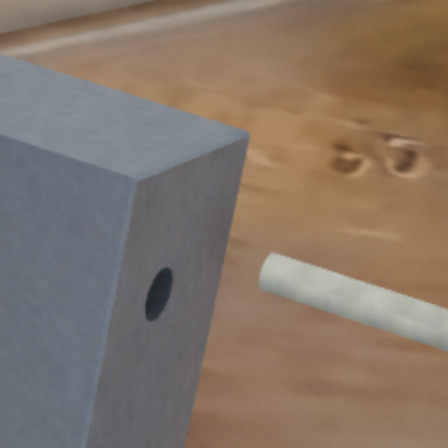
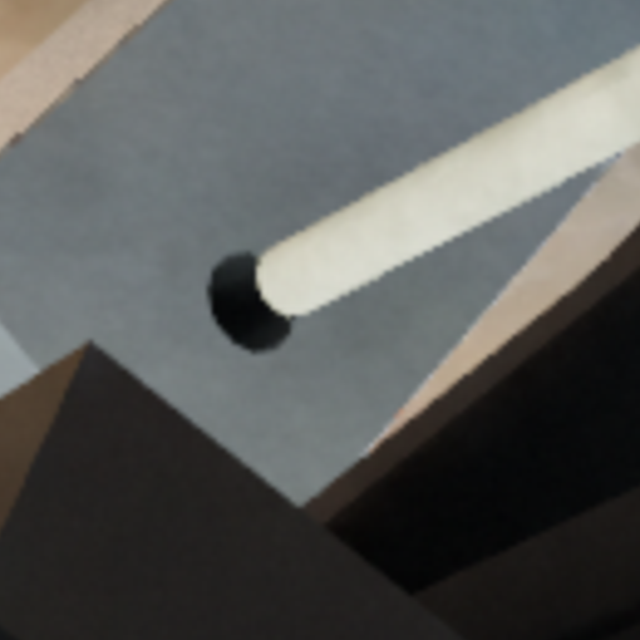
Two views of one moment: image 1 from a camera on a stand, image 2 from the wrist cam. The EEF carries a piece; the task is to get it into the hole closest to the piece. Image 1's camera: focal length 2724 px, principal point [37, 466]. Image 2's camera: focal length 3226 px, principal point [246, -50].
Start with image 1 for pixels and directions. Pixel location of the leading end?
[267, 271]
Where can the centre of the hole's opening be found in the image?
[158, 294]
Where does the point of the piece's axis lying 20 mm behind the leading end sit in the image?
[415, 319]
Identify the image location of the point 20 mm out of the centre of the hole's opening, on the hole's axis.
[302, 343]
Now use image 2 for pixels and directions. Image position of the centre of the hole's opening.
[251, 302]
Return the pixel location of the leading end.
[286, 281]
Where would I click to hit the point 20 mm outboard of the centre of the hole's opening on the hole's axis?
[423, 211]
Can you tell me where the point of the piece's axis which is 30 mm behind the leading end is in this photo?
[575, 127]
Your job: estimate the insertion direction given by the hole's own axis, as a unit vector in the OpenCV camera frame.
[-0.56, 0.38, 0.74]
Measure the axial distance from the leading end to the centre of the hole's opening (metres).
0.0128 m
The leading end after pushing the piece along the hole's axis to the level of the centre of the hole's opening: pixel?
[179, 338]
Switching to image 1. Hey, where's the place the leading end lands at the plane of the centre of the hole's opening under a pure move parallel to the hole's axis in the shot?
[175, 240]
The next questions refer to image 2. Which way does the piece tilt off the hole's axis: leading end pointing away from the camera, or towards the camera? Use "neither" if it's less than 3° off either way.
neither
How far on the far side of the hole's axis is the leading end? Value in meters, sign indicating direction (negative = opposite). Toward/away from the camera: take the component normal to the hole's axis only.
-0.0071
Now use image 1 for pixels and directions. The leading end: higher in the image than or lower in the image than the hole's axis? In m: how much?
Higher, 0.0071 m
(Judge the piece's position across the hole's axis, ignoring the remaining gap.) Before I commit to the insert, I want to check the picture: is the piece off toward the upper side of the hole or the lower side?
It's off toward the upper side in the picture.
